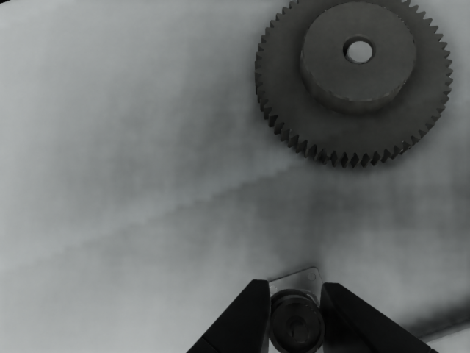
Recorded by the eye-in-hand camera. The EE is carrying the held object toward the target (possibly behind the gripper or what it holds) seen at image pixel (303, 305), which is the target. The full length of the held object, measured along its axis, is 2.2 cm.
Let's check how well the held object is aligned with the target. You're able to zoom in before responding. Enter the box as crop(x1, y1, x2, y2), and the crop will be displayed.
crop(240, 253, 340, 353)
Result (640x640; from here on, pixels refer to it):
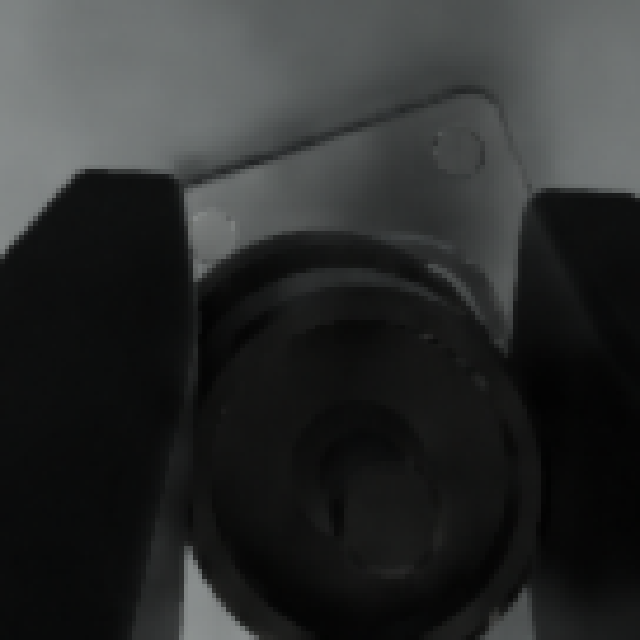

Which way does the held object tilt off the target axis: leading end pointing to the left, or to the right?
Left

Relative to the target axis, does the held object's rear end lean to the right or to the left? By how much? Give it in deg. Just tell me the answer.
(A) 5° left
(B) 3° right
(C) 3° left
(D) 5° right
B

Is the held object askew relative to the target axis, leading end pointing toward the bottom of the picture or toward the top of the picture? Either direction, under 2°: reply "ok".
Up

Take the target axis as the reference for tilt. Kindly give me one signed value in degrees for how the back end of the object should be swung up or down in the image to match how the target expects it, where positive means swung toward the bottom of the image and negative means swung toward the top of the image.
-5°

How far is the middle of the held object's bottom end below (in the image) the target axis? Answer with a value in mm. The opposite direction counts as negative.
3.0
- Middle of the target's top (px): [408, 335]
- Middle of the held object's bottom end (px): [322, 411]
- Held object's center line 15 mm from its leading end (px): [364, 480]
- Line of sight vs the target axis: 5°
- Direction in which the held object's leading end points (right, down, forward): [0.03, 0.16, 0.99]
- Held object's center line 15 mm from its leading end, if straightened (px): [345, 438]
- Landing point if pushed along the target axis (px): [321, 409]
